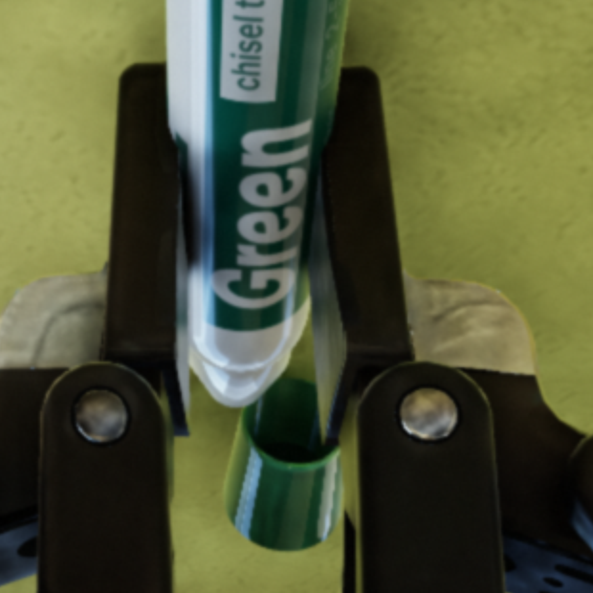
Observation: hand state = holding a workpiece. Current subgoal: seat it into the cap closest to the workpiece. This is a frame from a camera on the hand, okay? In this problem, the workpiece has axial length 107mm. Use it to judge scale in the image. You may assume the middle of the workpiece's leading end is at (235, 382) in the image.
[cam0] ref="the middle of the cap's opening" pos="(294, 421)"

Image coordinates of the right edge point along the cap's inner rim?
(344, 428)

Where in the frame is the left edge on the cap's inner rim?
(245, 413)

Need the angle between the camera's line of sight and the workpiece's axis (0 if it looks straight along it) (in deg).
30 degrees

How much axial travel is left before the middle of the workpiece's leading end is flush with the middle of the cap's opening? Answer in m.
0.0123 m

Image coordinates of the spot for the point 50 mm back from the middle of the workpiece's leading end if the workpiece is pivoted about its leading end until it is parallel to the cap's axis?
(259, 133)

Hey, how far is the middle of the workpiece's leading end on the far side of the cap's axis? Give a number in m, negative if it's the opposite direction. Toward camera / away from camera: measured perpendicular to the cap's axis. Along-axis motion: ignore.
-0.0030

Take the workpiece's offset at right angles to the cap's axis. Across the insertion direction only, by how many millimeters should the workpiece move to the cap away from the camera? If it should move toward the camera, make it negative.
+3.0 mm

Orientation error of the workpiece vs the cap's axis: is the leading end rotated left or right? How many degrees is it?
right, 1 degree

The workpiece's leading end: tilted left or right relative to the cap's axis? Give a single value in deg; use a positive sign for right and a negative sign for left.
1

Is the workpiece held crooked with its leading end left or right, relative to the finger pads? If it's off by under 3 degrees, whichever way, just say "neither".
neither

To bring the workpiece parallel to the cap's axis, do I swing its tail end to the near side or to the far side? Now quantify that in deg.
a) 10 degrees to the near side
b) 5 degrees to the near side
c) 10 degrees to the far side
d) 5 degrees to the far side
d

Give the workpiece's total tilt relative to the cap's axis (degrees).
5 degrees
